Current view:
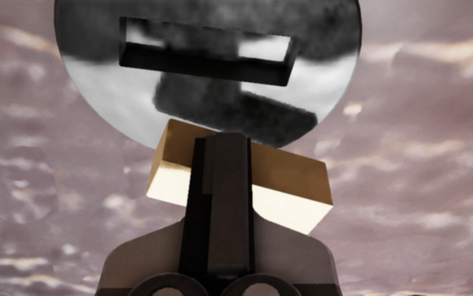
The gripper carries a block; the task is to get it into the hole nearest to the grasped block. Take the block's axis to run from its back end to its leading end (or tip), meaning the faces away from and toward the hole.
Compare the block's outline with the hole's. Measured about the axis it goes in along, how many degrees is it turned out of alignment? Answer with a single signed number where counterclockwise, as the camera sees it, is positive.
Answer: -14 degrees
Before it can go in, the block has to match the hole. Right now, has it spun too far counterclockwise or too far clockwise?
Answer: clockwise
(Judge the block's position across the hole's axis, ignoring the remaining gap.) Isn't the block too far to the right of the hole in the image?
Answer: Yes
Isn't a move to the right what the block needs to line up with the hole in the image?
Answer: No
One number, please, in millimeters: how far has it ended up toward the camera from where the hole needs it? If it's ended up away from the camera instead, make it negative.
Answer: -22 mm
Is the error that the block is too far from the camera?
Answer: Yes
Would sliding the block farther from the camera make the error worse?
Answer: Yes
